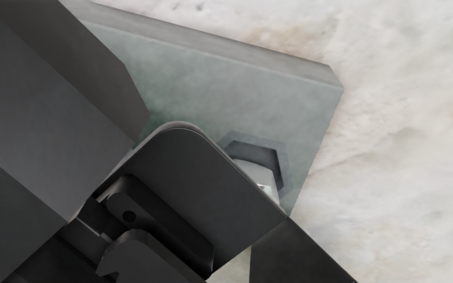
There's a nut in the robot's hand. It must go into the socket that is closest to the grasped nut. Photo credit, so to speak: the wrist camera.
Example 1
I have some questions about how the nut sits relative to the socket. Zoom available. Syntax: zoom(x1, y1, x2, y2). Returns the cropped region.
zoom(140, 70, 310, 240)
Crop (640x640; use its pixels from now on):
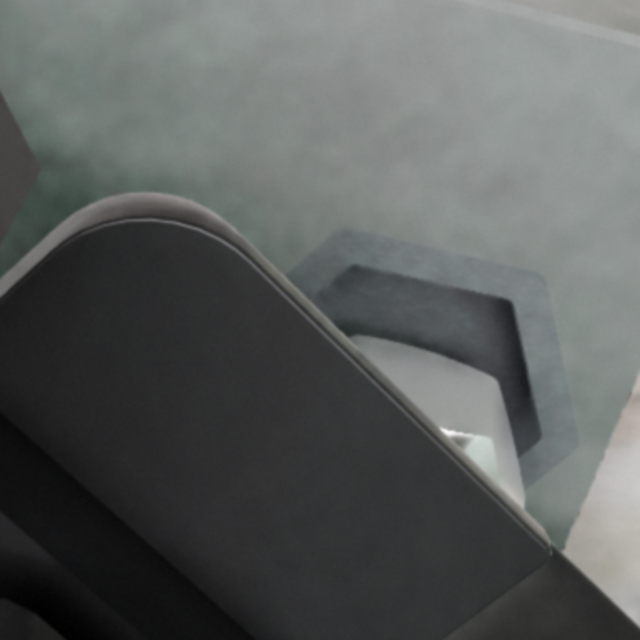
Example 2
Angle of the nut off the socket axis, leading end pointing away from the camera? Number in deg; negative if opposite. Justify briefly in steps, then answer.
Leading end at (389, 447)
10 mm back along its center line: (379, 510)
If it were straight, that would be at (398, 510)
The difference has a component of 2.4 px nearer to the camera
At about 8.97 px/mm, that's 2.4 / 8.97 = 0.3 mm
Its back end leans asin(0.3 / 10) = 2° that way, so its leading end points further from the camera
Answer: 2
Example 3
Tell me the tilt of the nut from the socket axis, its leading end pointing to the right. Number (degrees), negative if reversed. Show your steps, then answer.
Leading end at (389, 447)
10 mm back along its center line: (379, 510)
If it were straight, that would be at (398, 510)
The difference has a component of 19.1 px to the left
At about 11.09 px/mm, that's 19.1 / 11.09 = 1.7 mm
Its back end leans asin(1.7 / 10) = 10° that way, so its leading end points to the right
Answer: 10
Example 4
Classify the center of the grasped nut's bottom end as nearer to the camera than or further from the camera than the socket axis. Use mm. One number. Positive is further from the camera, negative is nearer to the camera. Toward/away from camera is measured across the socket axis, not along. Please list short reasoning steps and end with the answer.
Leading end at (389, 447), socket at (388, 404)
Gap along the axis ≈ 3.7 mm
Pushed straight in, it lands at (386, 426)
Its miss has a component of 20.8 px further from the camera
Scale that way ≈ 8.65 px/mm
Offset = 20.8 / 8.65 = 2.4 mm
Answer: 2.4
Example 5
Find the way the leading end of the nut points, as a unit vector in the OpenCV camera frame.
[0.13, -0.48, 0.87]
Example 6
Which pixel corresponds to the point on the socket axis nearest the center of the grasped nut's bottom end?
(391, 426)
